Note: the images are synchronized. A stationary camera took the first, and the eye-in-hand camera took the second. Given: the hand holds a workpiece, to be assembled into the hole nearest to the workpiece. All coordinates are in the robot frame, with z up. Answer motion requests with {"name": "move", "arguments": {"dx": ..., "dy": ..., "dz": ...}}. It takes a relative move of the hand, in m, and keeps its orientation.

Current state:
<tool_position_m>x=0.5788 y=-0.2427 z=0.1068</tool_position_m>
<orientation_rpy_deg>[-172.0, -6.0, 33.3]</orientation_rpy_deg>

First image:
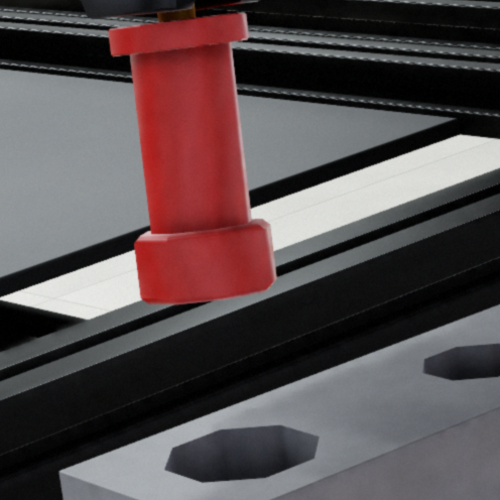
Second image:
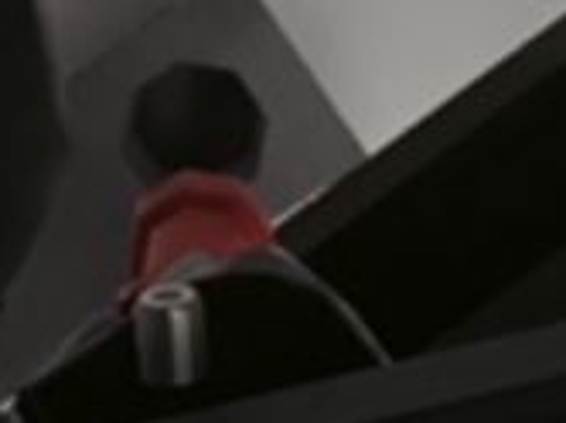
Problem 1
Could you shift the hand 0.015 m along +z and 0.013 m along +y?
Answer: {"name": "move", "arguments": {"dx": 0.0000, "dy": 0.0130, "dz": 0.0150}}
